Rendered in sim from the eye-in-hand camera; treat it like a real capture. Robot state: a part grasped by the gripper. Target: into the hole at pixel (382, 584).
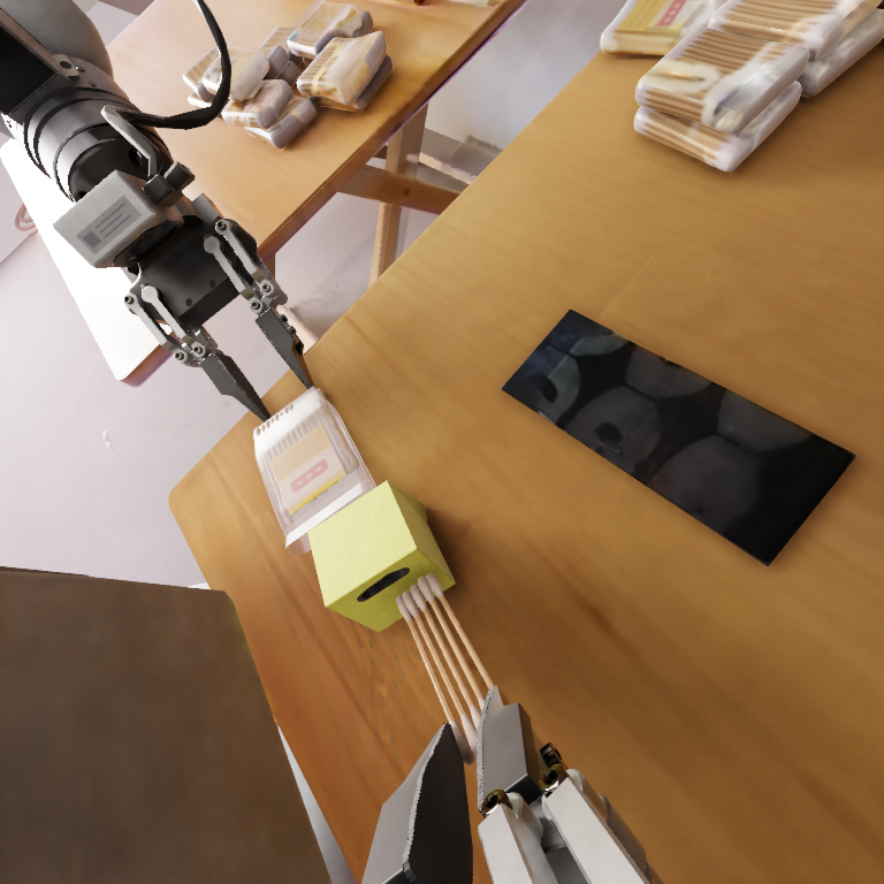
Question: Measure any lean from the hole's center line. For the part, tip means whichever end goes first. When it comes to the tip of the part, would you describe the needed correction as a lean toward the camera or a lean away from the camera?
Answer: Toward

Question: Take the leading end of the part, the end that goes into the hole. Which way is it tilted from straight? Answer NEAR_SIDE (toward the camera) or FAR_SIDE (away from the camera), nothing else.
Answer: FAR_SIDE

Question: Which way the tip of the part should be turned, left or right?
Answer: It should be turned to the right.

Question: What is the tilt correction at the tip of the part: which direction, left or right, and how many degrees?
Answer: Right, 3°

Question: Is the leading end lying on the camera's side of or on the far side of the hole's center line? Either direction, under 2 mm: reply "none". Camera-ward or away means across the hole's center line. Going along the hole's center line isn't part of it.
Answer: far side

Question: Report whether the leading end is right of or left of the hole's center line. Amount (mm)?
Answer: 11.9 mm right

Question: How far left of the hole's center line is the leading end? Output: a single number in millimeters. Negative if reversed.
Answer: -11.9
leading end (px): (413, 584)
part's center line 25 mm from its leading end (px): (435, 631)
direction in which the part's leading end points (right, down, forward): [-0.40, -0.47, 0.79]
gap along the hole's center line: 3.0 mm
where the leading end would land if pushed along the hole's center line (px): (410, 578)
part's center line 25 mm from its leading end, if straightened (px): (434, 638)
